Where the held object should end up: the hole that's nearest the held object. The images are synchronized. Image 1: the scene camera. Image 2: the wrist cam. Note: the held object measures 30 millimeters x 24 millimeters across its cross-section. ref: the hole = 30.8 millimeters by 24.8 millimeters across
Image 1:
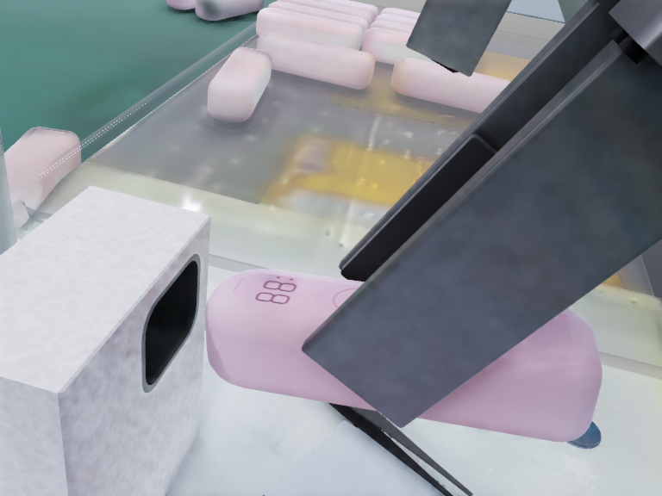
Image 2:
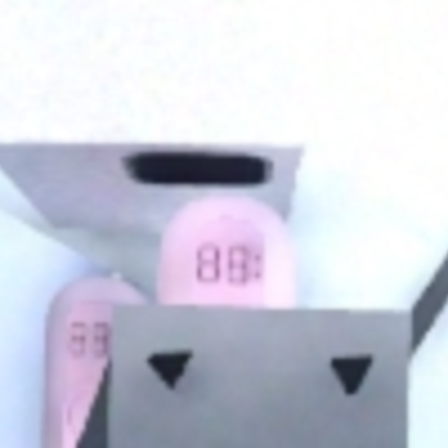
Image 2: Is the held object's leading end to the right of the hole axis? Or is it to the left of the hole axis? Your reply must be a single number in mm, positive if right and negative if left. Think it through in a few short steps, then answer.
Leading end at (227, 205), hole at (198, 170)
Gap along the axis ≈ 7.8 mm
Pushed straight in, it lands at (228, 173)
Its miss has a component of 30.0 px right
Scale that way ≈ 4.28 px/mm
Offset = 30.0 / 4.28 = 7.0 mm
Final answer: 7.0
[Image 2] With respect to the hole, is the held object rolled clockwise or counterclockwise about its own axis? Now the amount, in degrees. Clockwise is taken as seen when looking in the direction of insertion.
Clockwise, 5°
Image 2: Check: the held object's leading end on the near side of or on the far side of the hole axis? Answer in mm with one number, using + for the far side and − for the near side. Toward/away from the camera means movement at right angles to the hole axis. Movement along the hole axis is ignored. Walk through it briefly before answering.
Image 2: leading end at (227, 205), hole at (198, 170)
Image 1: leading end at (211, 319), hole at (173, 321)
Let g be the gap along the axis, d the offset away from image 2's camera, and s the offset to the right in image 2
s ≈ 7.0 mm
In image 2 it looks 7.9 mm out along the axis: 0.96 g + 0.28 d = 7.9
In image 1 it looks -3.1 mm across the axis (down is positive): 0.77 d - 0.64 s = -3.1
Solving: g = 7.7 mm, d = 1.8 mm
Final answer: 1.8
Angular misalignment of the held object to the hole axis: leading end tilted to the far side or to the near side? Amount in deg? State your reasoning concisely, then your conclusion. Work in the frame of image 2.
If it were straight, the held object would be seen about 76° from end-on
It's seen about 68° from end-on
Its tail end leans 76 - 68 = 8° to the near side, so its leading end points to the far side
Final answer: Far side, 8°
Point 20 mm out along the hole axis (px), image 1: (246, 341)
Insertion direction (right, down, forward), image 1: [-0.96, -0.24, 0.13]
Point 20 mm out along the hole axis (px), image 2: (195, 254)
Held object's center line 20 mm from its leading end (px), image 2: (225, 288)
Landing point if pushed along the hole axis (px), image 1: (184, 312)
